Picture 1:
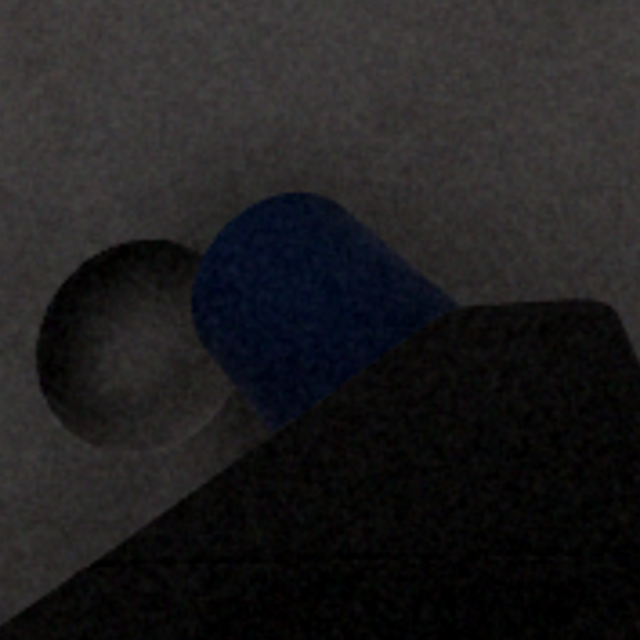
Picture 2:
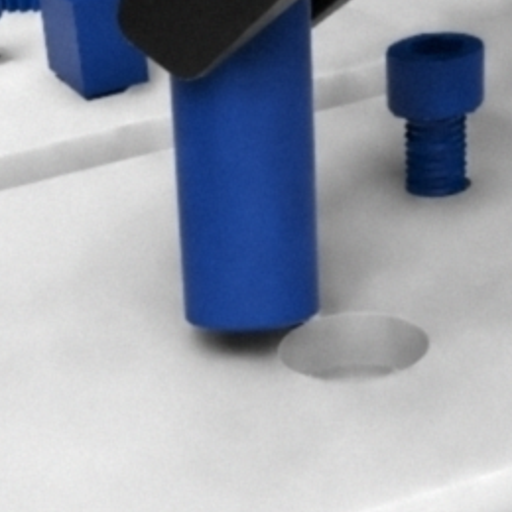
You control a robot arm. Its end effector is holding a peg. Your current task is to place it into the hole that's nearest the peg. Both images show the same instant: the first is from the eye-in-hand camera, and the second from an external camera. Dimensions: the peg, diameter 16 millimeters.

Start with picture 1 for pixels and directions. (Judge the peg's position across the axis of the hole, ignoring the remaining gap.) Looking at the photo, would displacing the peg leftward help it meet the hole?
Yes

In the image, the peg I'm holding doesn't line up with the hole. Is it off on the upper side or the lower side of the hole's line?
upper

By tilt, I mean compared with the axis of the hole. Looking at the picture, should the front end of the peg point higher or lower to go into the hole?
lower

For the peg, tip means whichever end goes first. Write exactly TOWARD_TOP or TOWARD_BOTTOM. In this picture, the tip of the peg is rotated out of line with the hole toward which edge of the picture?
TOWARD_TOP

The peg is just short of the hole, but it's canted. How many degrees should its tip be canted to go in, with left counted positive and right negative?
-7°

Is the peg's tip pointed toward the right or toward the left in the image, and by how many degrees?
Toward the left, 7°
